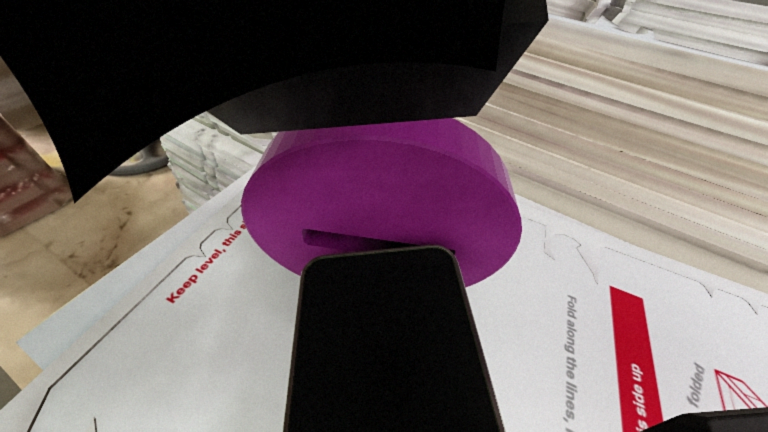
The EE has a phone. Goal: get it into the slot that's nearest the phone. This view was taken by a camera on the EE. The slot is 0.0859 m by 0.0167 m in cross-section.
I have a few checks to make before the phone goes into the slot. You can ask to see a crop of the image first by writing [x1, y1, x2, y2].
[230, 102, 560, 432]
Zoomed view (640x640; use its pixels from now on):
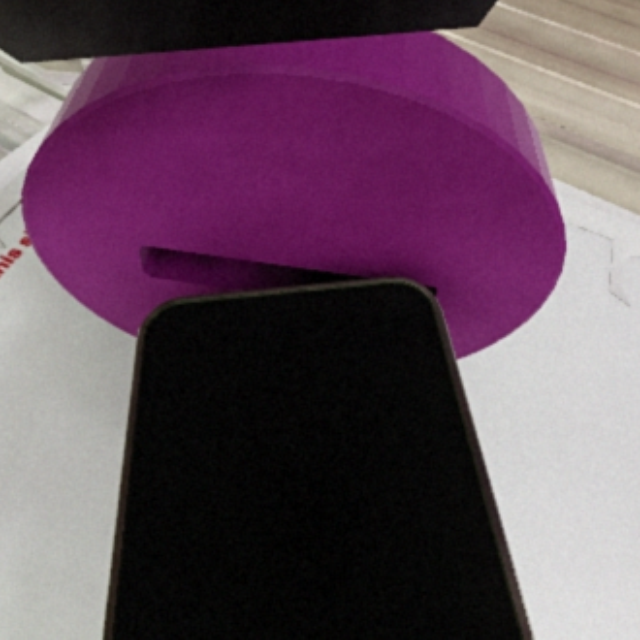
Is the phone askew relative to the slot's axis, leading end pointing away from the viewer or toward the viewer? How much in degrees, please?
1 deg away
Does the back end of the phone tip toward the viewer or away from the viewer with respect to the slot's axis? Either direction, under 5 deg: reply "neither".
neither
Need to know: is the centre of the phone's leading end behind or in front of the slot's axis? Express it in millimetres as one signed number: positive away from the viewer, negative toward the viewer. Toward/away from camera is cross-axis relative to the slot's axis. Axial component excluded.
-4.8
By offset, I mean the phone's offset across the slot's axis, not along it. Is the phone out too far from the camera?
No
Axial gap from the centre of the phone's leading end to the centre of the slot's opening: 6.4 mm
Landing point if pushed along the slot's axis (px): (289, 273)
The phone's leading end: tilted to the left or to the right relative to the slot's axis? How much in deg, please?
10 deg left
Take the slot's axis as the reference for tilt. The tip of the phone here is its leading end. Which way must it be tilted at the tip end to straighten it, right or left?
right
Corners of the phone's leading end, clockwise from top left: (162, 294), (409, 271), (405, 290), (171, 313)
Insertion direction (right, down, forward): [0.09, -0.78, 0.62]
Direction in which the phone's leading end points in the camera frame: [-0.08, -0.78, 0.62]
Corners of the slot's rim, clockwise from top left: (137, 244), (440, 287), (422, 315), (143, 276)
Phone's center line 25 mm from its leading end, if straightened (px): (277, 379)
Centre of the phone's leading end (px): (287, 292)
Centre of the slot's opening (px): (288, 281)
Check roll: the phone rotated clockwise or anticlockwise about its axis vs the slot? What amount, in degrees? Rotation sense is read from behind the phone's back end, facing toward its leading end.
10 deg anticlockwise
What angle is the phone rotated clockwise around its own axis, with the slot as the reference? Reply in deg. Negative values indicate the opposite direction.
-10
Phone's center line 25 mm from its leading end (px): (294, 379)
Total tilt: 10 deg
